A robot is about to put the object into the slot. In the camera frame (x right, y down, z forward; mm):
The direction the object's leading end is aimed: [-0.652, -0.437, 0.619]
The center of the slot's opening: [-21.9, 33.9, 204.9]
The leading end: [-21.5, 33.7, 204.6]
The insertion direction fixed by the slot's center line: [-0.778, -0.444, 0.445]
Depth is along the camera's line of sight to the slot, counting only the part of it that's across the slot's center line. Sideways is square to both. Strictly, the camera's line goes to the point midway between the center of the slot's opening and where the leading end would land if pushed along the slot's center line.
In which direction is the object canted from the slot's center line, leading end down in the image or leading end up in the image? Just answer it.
up
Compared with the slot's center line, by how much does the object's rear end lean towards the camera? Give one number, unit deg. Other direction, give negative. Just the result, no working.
+10.9
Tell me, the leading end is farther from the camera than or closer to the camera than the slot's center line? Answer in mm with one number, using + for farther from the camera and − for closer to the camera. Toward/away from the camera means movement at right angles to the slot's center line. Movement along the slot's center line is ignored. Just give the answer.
-0.2
